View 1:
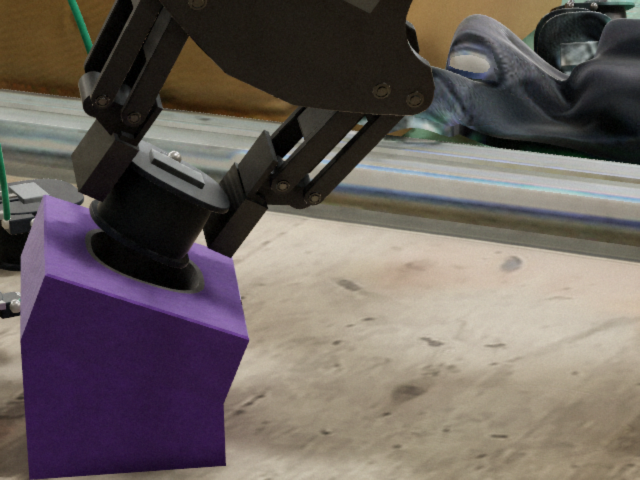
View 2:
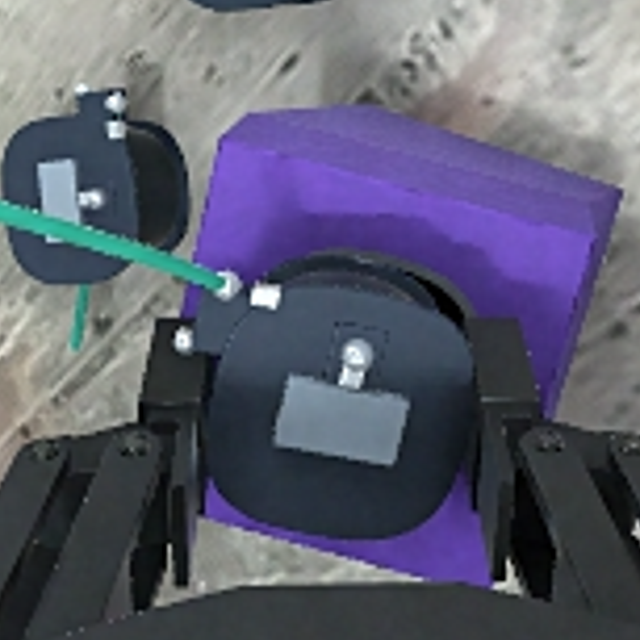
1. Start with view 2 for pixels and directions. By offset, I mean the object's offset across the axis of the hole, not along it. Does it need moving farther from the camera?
Yes.
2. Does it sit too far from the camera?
No.
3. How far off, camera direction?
1.8 mm too close to the camera.
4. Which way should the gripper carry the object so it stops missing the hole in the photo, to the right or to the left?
It should carry it to the right.
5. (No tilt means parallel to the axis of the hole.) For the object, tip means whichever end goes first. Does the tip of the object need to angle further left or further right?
Further right
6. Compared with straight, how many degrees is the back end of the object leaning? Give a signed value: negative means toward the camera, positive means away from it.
-4°
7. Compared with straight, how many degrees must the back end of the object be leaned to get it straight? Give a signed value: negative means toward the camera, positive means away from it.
+4°
